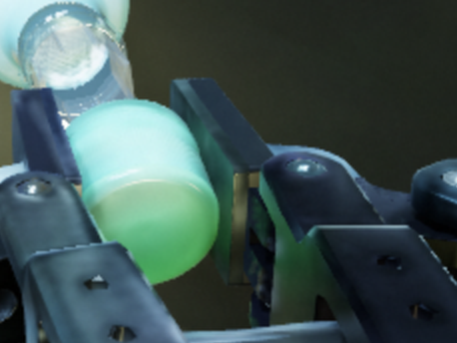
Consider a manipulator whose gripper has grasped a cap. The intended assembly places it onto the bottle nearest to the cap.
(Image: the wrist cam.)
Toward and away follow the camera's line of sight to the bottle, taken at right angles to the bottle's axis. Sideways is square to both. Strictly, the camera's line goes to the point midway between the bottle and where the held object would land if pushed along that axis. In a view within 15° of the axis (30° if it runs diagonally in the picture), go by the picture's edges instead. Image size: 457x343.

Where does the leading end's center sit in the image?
(121, 159)
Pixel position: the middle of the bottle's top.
(86, 89)
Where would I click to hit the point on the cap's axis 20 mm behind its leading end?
(144, 231)
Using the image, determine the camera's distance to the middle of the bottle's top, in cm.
19.4 cm
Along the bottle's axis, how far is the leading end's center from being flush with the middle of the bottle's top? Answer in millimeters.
32 mm
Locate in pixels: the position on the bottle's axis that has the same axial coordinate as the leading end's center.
(119, 151)
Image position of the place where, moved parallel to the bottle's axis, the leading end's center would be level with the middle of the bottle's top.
(88, 96)
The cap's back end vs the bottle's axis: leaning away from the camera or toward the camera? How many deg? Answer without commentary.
Away, 9 degrees
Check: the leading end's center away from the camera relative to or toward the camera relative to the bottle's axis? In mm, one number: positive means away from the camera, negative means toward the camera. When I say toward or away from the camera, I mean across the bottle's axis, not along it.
2
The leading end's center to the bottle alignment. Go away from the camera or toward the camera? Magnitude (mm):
Toward, 2 mm
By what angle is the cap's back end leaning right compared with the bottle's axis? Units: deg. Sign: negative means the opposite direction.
-6
